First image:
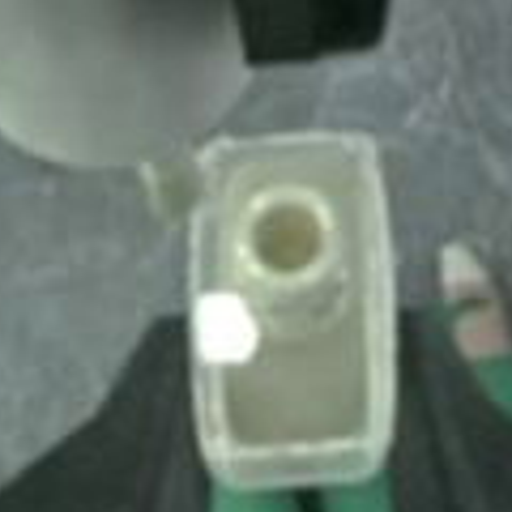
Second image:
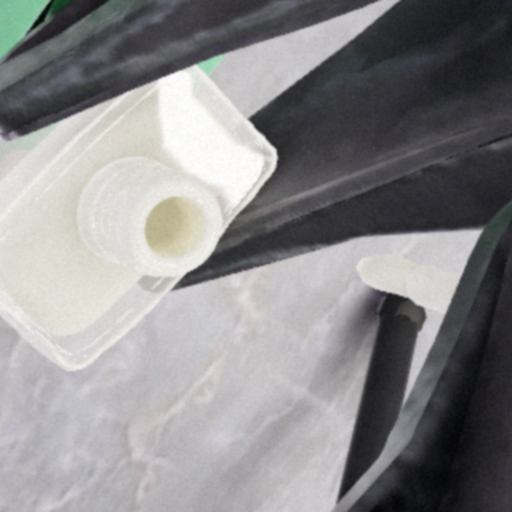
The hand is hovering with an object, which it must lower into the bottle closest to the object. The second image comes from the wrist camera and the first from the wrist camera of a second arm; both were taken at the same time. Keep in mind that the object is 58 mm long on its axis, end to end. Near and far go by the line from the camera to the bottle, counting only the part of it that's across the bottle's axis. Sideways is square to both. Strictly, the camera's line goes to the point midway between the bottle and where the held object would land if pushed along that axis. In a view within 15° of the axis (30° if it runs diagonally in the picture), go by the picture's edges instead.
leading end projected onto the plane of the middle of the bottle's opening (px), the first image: (218, 301)
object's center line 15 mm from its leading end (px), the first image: (152, 122)
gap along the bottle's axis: 26.8 mm
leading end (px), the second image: (367, 265)
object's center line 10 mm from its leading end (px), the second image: (421, 284)
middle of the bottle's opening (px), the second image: (176, 227)
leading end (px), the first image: (186, 205)
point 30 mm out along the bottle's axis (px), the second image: (300, 268)
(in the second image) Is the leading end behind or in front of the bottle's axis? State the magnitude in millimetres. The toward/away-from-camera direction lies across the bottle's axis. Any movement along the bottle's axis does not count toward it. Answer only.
8.7 mm behind
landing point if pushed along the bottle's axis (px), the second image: (251, 230)
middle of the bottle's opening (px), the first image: (289, 237)
